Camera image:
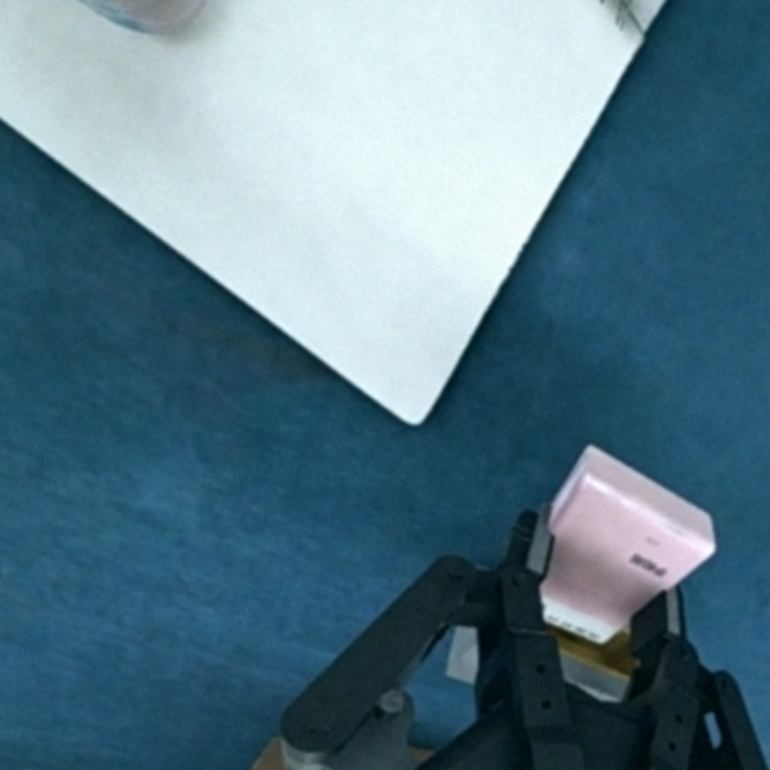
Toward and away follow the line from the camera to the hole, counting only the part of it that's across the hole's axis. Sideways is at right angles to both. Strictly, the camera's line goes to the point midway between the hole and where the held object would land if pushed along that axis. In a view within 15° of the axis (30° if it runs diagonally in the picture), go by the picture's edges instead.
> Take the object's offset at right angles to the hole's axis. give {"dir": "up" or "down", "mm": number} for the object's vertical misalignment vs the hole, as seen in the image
{"dir": "up", "mm": 22.3}
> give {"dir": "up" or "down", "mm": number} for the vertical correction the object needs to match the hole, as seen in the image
{"dir": "down", "mm": 22.3}
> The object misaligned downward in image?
No
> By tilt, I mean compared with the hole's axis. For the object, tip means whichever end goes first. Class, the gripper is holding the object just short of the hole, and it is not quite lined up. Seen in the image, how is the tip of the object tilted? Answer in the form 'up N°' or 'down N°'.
down 6°
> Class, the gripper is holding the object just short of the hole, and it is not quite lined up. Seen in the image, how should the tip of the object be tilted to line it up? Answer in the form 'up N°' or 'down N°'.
up 6°
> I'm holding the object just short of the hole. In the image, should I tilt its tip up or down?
Up
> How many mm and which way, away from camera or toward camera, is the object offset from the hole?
10.9 mm toward the camera.
